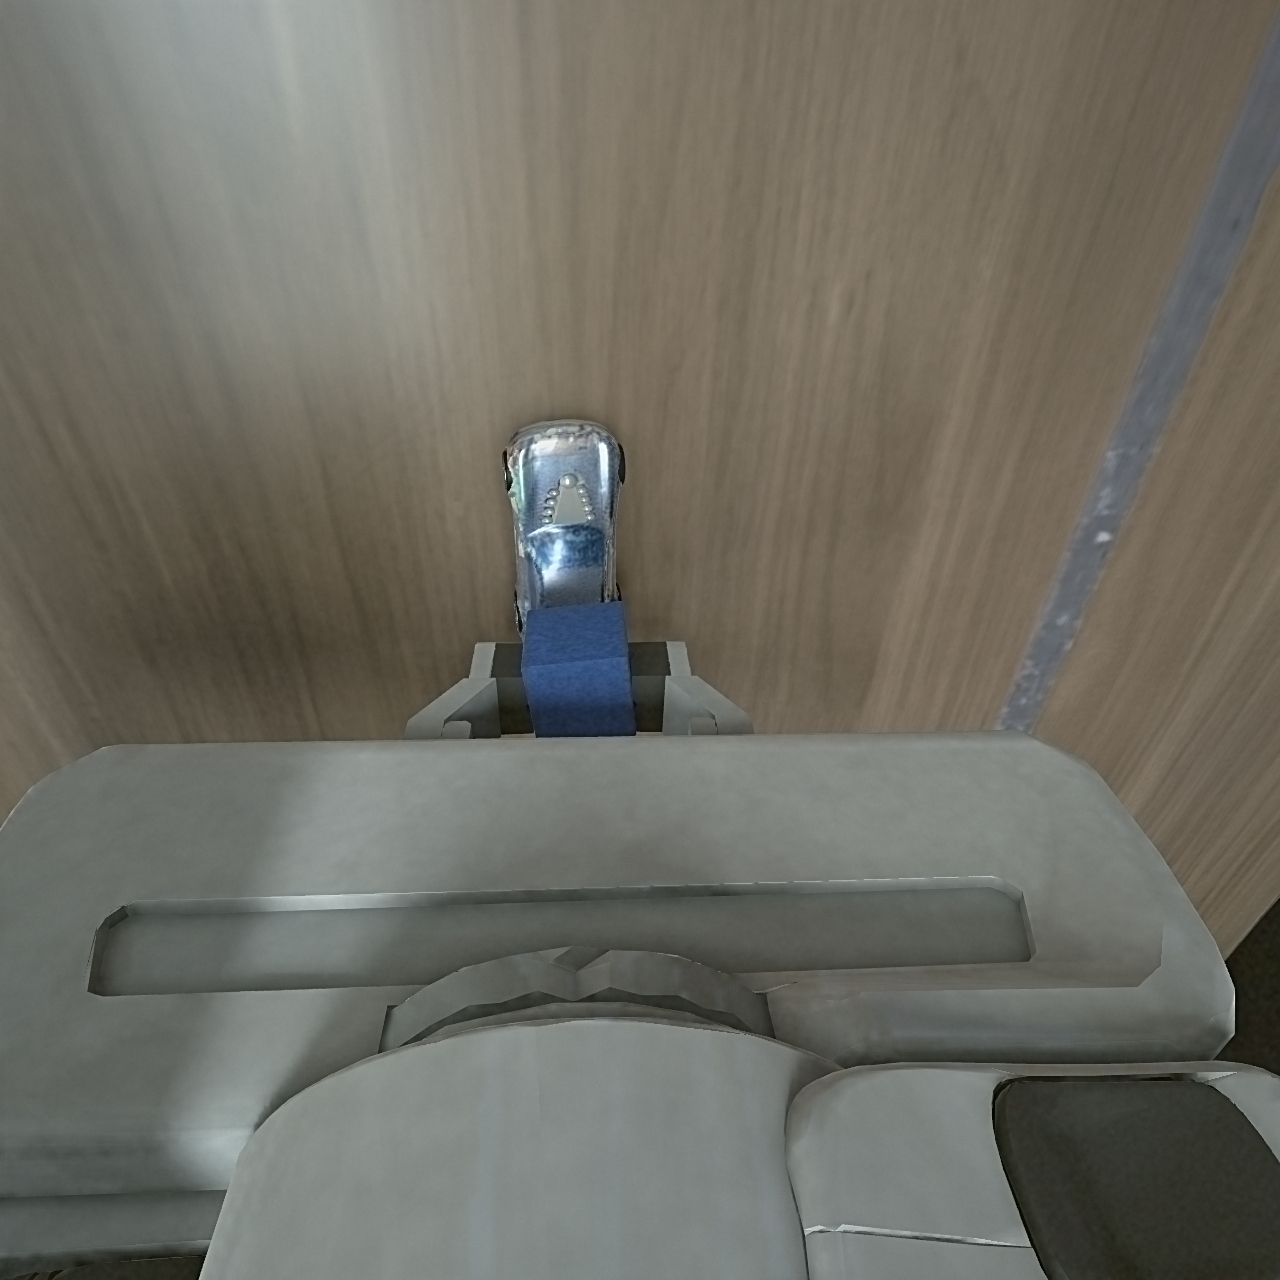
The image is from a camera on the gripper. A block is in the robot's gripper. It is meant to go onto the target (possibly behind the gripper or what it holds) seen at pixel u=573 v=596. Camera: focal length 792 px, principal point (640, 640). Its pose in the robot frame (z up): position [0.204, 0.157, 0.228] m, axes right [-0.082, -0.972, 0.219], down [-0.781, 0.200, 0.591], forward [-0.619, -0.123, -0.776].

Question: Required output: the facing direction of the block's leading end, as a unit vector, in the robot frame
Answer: [-0.04, -0.16, -0.99]
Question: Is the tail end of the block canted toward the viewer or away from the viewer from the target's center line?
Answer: Toward
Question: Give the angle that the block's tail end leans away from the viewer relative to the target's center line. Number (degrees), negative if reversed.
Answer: -3
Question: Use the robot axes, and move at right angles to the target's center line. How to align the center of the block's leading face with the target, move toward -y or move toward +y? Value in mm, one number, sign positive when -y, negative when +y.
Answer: 1.6
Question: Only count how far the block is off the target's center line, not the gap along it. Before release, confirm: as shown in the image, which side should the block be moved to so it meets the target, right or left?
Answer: Right
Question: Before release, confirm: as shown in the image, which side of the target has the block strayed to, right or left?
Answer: Left
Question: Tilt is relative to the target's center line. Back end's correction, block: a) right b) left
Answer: a
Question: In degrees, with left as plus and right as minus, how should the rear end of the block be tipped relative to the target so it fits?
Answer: -9°
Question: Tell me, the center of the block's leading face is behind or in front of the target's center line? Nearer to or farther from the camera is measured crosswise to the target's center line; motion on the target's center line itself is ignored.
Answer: In front
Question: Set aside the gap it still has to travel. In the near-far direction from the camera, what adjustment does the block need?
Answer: Move it farther from the camera.
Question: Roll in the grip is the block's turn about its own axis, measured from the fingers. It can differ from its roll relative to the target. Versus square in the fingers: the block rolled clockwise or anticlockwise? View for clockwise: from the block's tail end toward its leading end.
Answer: Anticlockwise
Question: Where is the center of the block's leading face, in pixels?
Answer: (581, 643)
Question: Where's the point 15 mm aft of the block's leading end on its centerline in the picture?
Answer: (580, 678)
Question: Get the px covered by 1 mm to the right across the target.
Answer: 3.4
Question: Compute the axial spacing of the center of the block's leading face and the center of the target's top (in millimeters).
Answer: 25.9
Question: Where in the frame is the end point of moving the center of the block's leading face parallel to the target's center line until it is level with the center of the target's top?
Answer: (566, 590)
